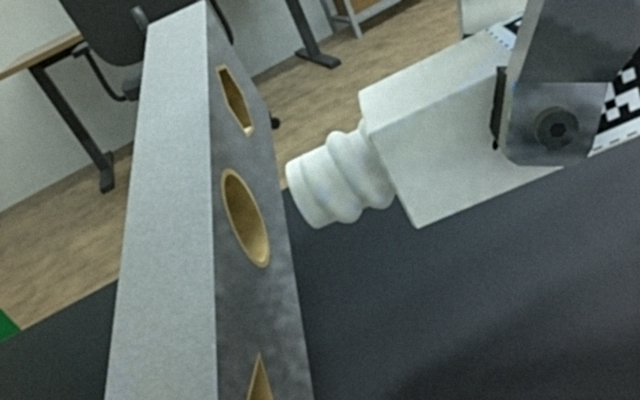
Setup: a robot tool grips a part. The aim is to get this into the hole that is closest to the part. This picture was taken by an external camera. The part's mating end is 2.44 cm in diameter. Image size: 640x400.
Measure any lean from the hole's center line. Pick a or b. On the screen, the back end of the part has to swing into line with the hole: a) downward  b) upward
a
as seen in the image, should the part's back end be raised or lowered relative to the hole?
it should be lowered.
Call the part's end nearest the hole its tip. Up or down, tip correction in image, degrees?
Up 3°
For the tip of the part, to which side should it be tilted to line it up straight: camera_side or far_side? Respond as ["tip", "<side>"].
["tip", "camera_side"]
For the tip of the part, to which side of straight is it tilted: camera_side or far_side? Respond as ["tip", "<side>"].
["tip", "far_side"]
